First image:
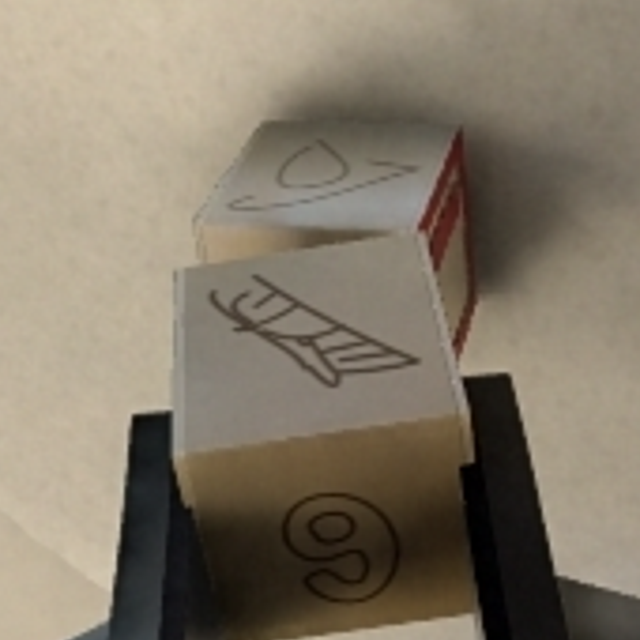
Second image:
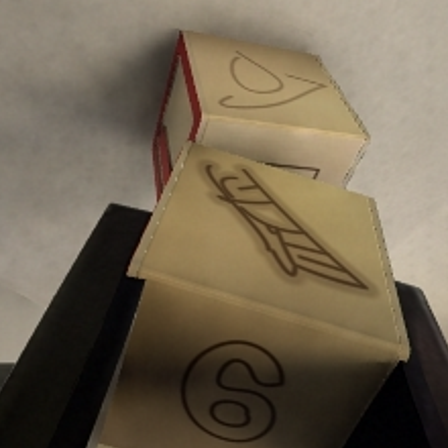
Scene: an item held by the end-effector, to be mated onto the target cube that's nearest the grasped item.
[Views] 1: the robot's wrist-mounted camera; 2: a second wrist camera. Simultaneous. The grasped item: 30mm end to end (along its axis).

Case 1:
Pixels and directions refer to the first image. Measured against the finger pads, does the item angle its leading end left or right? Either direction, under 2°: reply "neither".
left

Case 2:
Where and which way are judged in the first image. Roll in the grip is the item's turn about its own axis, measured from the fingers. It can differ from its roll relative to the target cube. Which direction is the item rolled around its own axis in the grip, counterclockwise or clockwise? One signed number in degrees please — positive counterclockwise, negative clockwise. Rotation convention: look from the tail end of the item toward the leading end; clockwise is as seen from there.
1

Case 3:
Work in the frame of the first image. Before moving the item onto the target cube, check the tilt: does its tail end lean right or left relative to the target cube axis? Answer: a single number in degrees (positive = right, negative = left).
21

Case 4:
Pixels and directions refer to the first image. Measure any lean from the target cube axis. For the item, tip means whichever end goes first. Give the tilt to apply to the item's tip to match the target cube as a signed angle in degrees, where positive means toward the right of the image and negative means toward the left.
+21°

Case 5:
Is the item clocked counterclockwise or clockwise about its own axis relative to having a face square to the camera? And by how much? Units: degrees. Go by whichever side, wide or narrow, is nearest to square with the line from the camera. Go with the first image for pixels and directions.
counterclockwise, 2°

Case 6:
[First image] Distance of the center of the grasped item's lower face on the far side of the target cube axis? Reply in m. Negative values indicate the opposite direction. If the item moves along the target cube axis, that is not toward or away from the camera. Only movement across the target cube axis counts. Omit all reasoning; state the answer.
-0.004

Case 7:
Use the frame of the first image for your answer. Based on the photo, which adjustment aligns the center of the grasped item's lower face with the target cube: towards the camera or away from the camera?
away
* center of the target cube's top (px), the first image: [315, 326]
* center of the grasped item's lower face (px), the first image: [315, 342]
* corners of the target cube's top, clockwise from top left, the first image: [191, 220], [417, 232], [438, 432], [224, 410]
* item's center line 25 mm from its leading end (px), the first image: [334, 503]
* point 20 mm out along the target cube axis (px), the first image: [267, 426]
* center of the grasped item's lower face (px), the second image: [252, 241]
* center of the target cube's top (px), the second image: [262, 195]
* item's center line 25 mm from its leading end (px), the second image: [235, 368]
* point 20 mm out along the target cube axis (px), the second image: [294, 292]
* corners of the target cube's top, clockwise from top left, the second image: [201, 115], [373, 138], [308, 255], [160, 248]
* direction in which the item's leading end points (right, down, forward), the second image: [0.11, -0.45, 0.89]
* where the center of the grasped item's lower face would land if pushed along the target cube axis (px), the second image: [242, 207]
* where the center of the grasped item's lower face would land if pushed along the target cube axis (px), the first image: [332, 306]
